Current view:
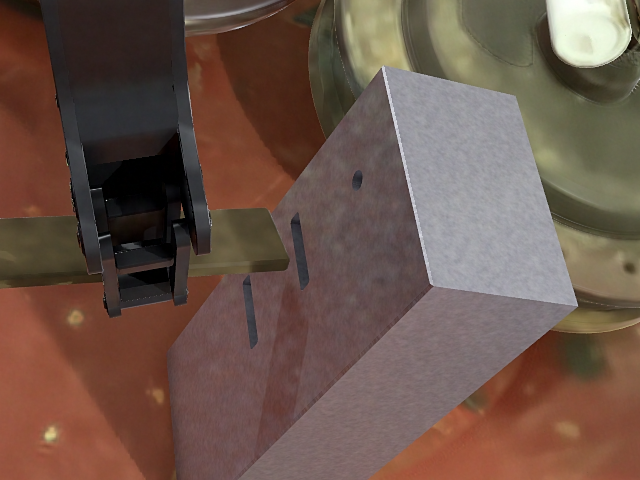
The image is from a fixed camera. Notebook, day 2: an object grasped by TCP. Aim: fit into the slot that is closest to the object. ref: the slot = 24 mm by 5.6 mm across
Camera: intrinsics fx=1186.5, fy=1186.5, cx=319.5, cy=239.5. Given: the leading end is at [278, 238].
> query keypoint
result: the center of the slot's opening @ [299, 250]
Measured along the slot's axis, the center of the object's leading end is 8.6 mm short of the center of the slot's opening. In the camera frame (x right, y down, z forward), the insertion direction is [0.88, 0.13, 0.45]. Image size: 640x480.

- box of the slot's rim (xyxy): [290, 210, 309, 292]
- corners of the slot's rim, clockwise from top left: [298, 210], [309, 282], [301, 292], [290, 221]
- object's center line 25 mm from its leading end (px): [191, 242]
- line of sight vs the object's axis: 70 degrees
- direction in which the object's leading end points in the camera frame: [0.93, -0.05, 0.37]
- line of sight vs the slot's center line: 64 degrees
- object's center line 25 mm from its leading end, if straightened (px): [194, 225]
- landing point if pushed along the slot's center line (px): [306, 242]
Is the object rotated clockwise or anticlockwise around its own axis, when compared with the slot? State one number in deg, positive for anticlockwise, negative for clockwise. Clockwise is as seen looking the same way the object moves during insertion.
15
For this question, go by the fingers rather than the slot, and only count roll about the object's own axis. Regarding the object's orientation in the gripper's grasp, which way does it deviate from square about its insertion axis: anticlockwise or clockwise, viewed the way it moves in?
Anticlockwise
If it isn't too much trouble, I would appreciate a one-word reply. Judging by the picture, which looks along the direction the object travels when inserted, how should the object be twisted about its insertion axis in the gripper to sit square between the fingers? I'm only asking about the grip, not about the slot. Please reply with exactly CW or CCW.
CW
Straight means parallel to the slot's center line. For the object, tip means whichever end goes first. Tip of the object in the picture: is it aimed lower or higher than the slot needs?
higher
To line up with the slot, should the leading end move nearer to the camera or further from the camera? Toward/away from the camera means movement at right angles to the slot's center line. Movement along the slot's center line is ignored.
further
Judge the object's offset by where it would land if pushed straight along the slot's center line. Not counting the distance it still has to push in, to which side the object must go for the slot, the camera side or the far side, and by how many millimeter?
To the far side, 3 mm.
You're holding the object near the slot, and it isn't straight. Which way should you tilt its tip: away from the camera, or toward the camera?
away
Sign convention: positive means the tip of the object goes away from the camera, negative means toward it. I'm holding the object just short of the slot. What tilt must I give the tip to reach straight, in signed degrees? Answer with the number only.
4
